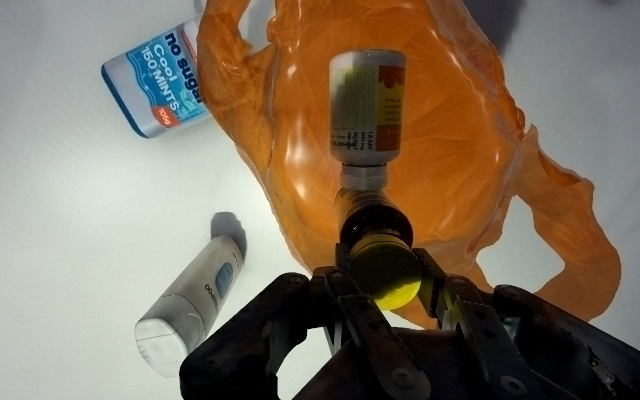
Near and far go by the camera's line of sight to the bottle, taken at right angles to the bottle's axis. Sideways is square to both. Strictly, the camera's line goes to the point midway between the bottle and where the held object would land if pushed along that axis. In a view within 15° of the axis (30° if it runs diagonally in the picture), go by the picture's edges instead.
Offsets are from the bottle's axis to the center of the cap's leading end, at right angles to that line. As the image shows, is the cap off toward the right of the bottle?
No
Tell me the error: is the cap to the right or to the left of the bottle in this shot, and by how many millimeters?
To the left, 4.4 millimeters
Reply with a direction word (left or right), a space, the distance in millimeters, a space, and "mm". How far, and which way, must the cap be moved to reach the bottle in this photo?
right 4.4 mm
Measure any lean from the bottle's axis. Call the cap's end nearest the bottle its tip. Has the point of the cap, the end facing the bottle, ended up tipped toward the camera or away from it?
Away from it
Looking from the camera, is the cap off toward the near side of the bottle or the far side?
Far side
